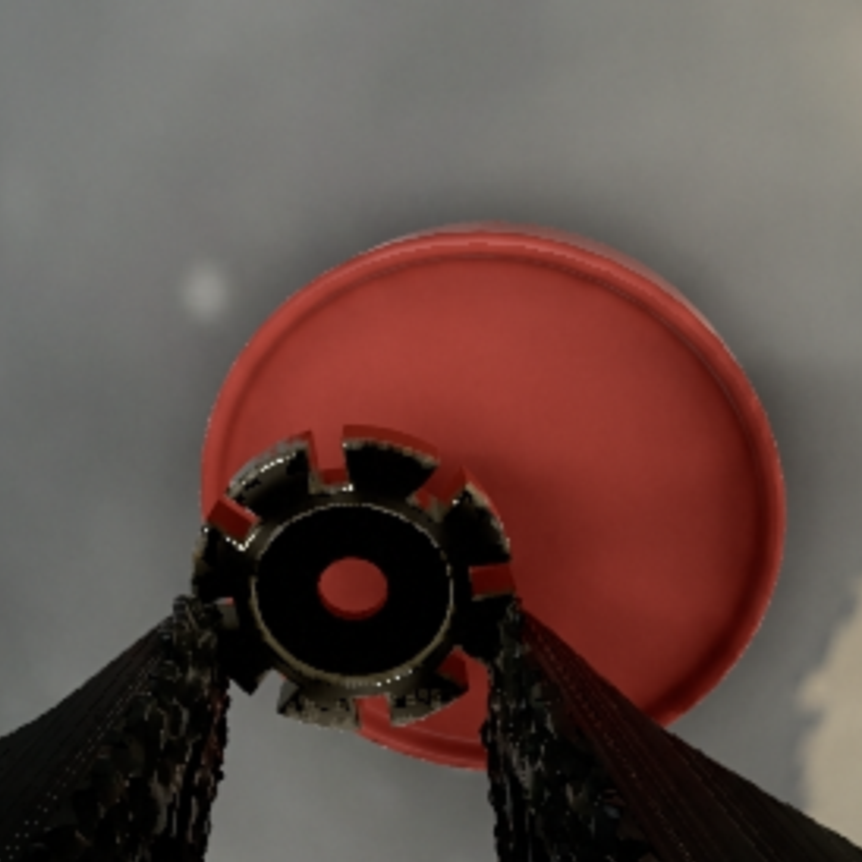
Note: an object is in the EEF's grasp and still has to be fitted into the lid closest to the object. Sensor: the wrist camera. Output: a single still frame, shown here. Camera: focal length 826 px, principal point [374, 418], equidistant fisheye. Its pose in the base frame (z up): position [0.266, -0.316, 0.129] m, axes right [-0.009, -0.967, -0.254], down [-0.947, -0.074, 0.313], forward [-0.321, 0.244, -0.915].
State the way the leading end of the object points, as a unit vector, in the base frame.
[-0.07, 0.24, -0.97]
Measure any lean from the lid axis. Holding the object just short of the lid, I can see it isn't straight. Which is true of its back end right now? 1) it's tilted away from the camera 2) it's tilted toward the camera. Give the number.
2
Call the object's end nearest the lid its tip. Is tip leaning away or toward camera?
away
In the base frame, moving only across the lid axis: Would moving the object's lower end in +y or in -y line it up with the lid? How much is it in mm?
11.7 mm -y
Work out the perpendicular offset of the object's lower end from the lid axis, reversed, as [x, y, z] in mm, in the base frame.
[-8.3, -11.7, 0.0]
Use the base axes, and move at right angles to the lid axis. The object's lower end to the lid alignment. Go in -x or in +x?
-x
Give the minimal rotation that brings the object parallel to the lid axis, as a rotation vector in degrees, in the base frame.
[-14, -4, 0]
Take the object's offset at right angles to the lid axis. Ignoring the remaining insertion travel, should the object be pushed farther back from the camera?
Yes.
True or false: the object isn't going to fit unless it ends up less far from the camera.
False
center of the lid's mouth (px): [479, 545]
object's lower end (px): [354, 571]
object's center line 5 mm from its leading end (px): [352, 590]
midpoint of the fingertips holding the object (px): [355, 644]
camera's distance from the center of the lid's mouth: 12.4 cm
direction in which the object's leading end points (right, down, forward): [0.01, -0.26, 0.97]
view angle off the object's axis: 25.5 degrees
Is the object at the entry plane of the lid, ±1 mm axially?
no
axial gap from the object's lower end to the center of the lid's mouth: 26.1 mm
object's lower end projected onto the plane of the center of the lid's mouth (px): [403, 487]
